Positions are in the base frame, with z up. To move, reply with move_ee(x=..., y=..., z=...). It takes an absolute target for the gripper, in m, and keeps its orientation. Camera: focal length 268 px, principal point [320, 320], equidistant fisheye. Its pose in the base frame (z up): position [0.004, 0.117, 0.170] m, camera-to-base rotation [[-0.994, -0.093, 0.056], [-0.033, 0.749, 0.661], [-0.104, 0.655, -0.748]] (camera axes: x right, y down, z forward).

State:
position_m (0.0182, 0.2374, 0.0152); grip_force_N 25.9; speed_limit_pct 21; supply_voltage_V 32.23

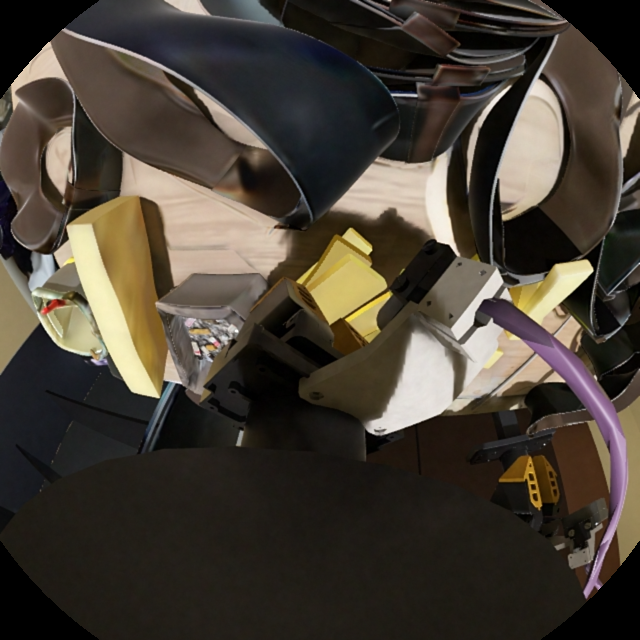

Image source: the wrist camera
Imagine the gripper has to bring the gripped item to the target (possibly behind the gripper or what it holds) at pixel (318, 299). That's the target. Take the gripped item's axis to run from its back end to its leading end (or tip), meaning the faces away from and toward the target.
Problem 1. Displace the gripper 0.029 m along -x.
move_ee(x=-0.0108, y=0.2374, z=0.0152)
